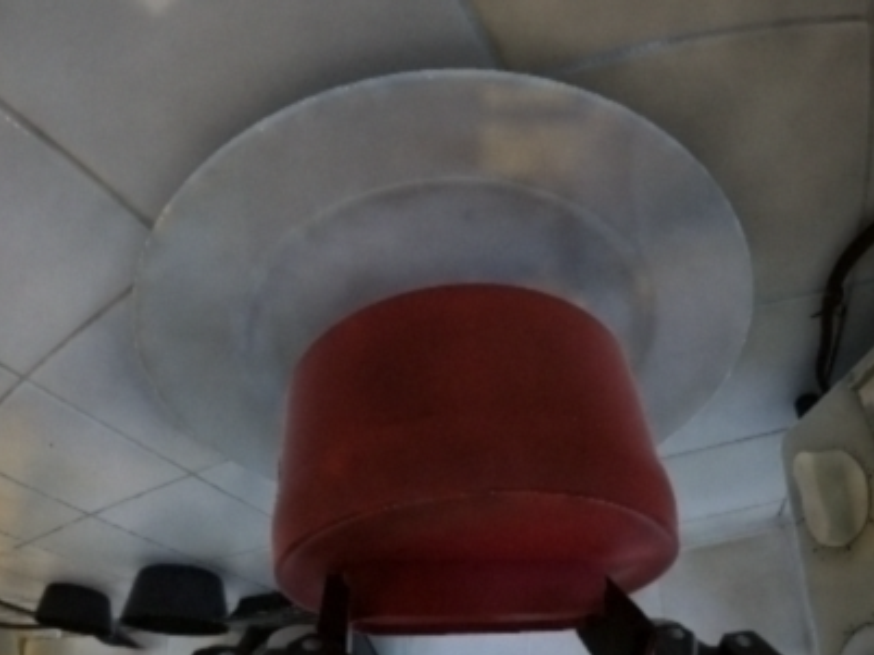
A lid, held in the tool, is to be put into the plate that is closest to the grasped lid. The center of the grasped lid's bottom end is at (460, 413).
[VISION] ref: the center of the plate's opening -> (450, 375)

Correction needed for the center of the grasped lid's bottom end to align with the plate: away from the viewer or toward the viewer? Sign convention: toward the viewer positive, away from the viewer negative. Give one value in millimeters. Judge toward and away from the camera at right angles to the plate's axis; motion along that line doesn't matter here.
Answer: 8.8

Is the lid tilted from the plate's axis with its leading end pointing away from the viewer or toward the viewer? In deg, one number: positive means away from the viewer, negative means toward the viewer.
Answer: 1

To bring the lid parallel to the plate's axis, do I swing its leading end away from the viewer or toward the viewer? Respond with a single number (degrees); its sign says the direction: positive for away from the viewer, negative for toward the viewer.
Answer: -1

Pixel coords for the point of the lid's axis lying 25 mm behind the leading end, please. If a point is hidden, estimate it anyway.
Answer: (466, 477)

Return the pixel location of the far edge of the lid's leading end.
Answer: (465, 492)

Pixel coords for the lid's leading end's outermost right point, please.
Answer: (626, 402)

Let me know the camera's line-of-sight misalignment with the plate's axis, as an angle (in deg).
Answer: 52

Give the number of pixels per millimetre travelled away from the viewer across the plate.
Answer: 1.8

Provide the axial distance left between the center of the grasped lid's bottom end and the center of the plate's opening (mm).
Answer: 9.6

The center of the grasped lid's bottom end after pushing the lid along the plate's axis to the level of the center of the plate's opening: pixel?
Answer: (457, 390)

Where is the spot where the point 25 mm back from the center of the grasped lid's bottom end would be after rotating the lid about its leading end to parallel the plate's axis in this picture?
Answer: (465, 478)

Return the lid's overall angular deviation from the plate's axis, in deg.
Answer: 1
